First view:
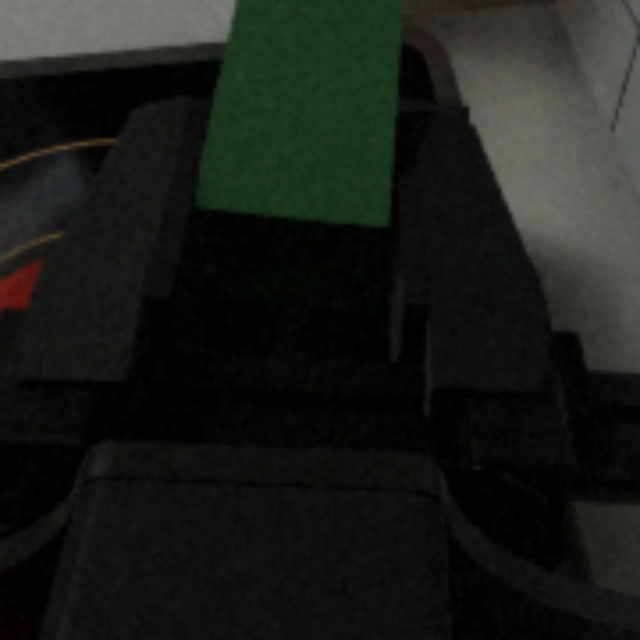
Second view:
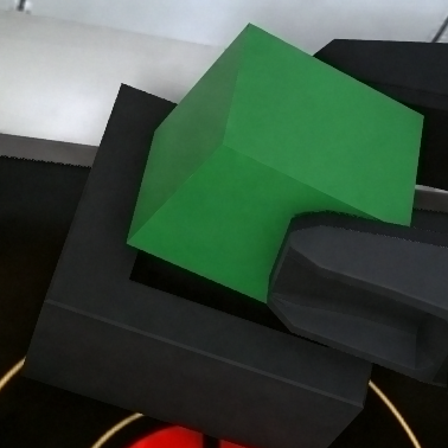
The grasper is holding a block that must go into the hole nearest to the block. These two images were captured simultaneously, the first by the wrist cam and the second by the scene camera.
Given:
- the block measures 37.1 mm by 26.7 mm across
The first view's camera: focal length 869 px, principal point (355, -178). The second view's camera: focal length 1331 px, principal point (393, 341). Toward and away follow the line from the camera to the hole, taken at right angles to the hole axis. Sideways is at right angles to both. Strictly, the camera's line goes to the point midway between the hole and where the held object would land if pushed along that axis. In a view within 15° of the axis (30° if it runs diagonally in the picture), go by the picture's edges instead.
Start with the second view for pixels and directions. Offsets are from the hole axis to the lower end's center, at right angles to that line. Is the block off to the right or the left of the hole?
It's off to the left.
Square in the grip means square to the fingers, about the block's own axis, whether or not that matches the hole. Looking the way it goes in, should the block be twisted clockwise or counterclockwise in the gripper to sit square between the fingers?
It should be twisted counterclockwise in the gripper.
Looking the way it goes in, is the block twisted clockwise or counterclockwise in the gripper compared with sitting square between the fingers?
It's twisted clockwise in the gripper.
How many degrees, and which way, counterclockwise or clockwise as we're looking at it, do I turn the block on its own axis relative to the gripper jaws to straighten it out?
3.6 degrees counterclockwise
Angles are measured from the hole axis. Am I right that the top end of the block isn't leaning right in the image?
No
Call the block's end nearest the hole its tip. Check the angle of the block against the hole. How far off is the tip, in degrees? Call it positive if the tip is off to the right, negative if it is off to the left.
-11.7°
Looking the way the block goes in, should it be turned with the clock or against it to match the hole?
With it
